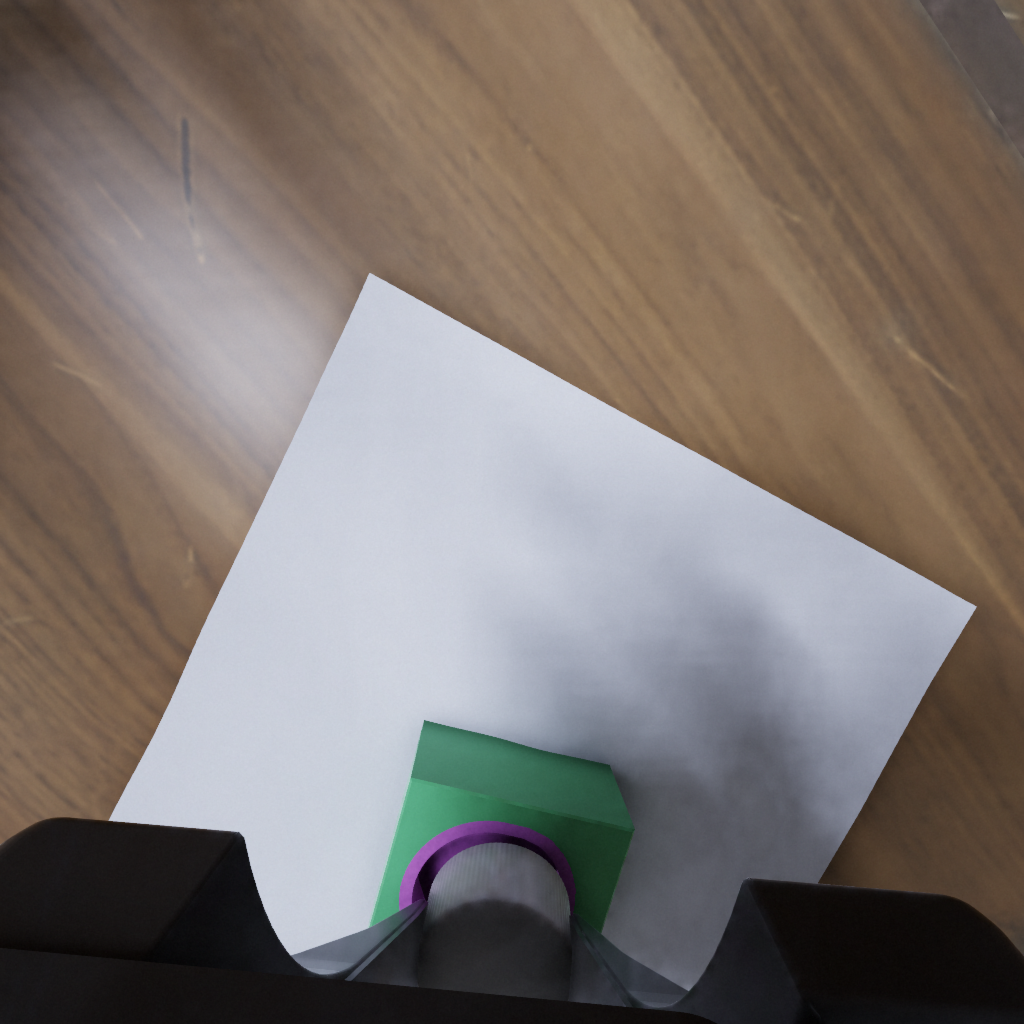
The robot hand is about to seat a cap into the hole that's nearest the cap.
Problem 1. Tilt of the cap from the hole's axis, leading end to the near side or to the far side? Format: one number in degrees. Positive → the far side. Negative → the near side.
0
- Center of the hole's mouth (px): (487,901)
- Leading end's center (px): (501,907)
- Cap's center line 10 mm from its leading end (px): (499,942)
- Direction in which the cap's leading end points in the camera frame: [0.03, -0.11, 0.99]
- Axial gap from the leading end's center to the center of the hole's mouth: 1.7 mm
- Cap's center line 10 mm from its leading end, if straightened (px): (502,942)
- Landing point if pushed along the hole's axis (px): (501,902)
